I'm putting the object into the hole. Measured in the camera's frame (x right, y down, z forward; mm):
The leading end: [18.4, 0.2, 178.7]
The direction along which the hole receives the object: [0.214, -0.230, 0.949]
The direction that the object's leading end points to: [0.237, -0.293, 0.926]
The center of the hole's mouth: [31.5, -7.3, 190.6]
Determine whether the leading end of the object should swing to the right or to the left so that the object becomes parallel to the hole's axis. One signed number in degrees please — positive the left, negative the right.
1.4
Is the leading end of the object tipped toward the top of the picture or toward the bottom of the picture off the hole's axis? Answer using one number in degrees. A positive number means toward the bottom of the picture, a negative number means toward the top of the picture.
-3.8
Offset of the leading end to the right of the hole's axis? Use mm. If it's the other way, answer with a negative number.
-10.0
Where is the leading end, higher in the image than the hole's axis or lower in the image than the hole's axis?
Lower
